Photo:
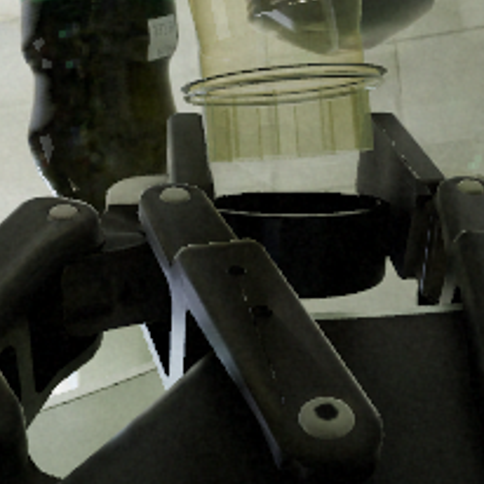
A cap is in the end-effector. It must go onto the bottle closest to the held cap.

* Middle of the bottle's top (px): (289, 156)
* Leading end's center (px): (293, 201)
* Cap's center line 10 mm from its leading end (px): (291, 248)
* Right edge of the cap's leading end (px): (390, 201)
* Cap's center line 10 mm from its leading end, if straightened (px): (296, 249)
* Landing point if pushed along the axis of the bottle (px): (289, 156)
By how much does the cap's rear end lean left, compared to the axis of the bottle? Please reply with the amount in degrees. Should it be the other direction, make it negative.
+5
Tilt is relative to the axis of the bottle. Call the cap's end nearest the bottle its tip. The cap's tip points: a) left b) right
b
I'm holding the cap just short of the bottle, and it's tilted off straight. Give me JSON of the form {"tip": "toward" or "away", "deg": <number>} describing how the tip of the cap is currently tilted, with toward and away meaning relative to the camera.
{"tip": "toward", "deg": 6}
